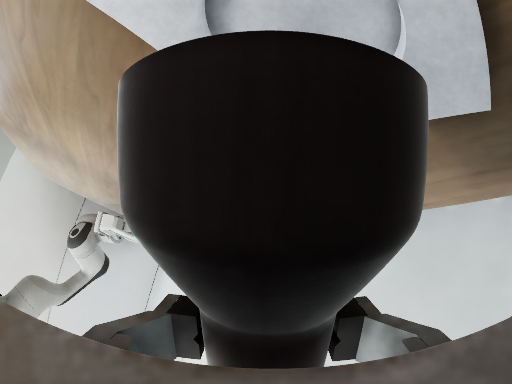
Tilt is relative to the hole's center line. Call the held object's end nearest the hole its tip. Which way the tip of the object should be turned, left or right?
It should be turned to the right.
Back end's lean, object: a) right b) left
a
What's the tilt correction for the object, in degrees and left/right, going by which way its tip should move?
16° right
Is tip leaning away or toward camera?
toward
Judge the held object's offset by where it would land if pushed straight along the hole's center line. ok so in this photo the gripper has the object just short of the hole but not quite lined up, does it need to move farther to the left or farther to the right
farther to the right
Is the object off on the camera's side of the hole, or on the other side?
the camera's side
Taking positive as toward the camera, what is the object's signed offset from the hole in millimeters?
+3.3 mm
